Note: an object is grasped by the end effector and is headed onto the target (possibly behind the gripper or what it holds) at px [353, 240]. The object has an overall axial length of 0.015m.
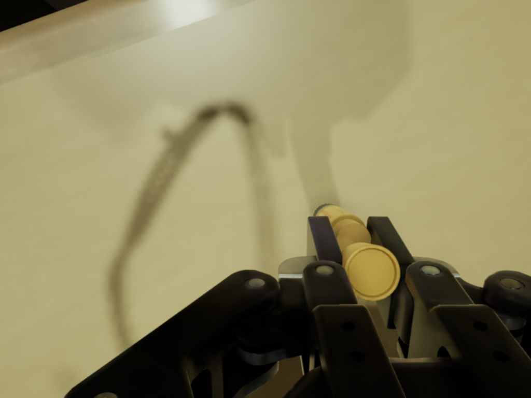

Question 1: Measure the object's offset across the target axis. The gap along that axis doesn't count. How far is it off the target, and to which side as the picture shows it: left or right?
1.0 mm to the left
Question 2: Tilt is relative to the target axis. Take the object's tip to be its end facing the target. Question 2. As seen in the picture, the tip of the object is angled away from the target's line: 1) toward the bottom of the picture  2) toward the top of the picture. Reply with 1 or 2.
1
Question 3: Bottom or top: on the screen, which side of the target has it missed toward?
bottom
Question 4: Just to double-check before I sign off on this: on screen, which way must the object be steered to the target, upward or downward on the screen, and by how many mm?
Upward, 5.8 mm
